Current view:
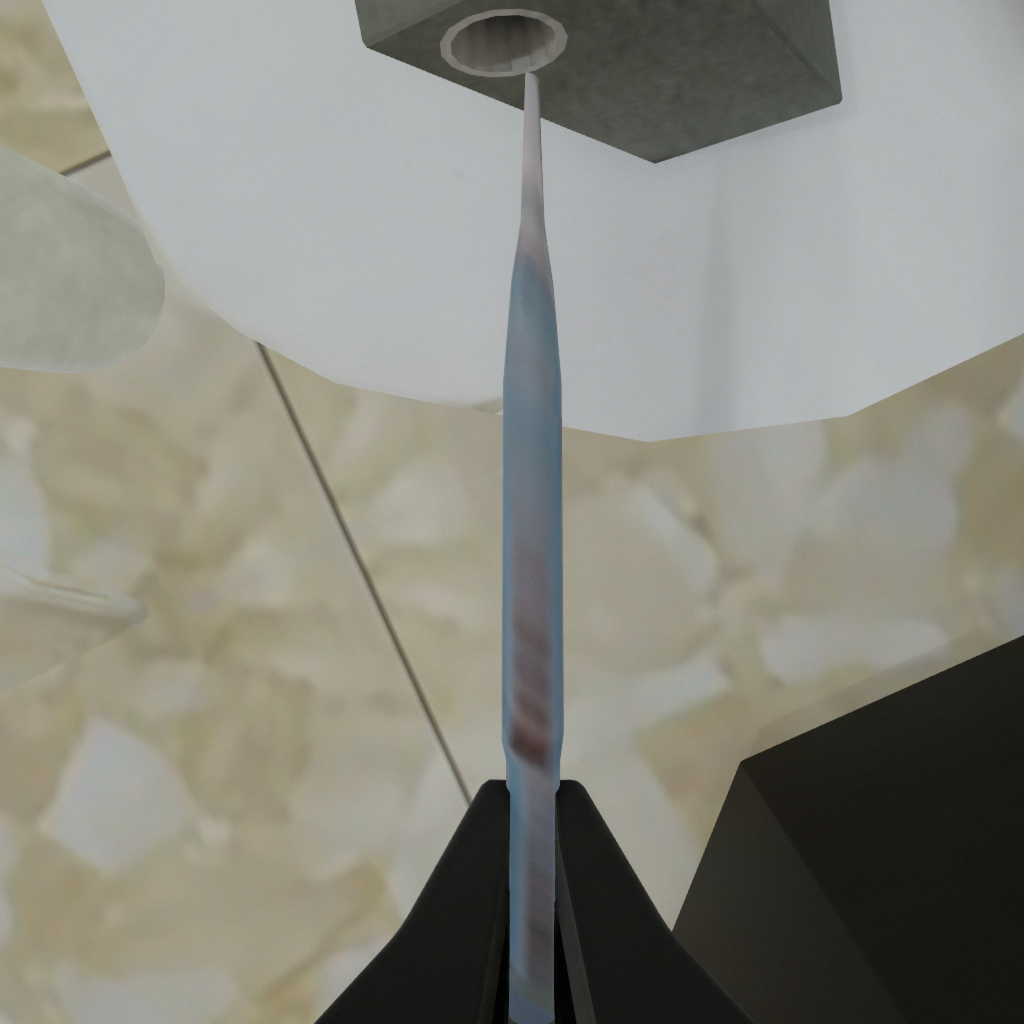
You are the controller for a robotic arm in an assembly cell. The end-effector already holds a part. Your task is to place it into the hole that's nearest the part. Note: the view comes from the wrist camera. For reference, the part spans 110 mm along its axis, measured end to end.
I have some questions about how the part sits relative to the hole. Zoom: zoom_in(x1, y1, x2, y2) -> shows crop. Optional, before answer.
zoom_in(180, 0, 770, 590)
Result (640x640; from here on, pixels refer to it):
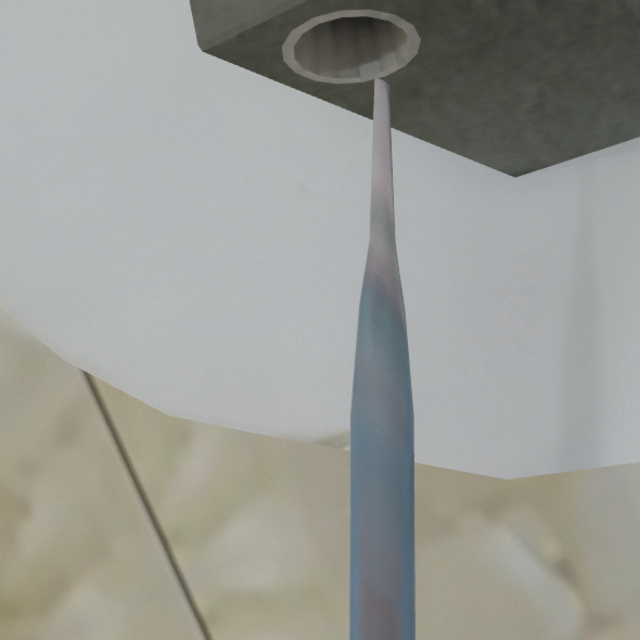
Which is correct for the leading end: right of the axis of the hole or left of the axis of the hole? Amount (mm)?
2 mm right
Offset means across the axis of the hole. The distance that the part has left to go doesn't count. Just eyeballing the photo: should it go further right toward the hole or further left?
It should go further left.
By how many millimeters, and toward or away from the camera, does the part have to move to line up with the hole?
1 mm away from the camera.
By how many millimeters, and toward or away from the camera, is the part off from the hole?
1 mm toward the camera.
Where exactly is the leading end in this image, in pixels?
[382, 83]
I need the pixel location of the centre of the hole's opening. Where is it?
[352, 49]
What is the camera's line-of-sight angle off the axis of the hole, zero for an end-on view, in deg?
69
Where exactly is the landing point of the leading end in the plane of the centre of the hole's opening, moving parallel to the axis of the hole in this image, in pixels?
[374, 38]
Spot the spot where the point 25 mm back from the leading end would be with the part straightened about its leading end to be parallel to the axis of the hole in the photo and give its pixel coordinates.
[426, 340]
